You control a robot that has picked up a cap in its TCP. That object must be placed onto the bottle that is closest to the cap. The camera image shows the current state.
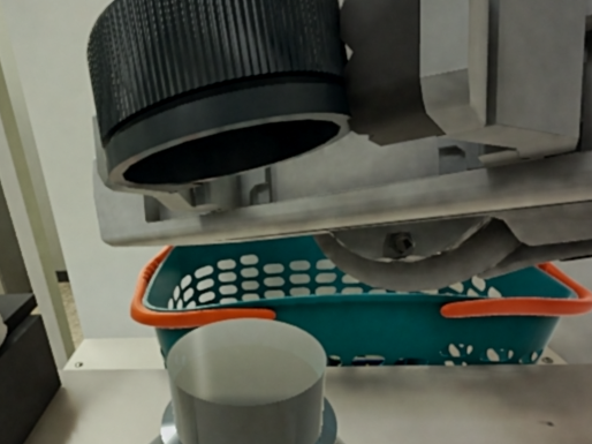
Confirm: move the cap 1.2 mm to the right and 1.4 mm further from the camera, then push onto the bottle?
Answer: No. Swing the cap's rear end 7.2 degrees to the right and 17.3 degrees nearer to the camera, pivoting on its lower end. Then make that move, and guide it straight on.
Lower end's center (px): x=228, y=158
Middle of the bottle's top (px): x=244, y=355
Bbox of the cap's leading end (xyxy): [109, 114, 355, 187]
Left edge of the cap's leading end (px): x=114, y=184
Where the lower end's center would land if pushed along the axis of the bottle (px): x=238, y=358
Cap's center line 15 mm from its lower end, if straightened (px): x=223, y=49
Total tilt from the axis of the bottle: 18.7 degrees
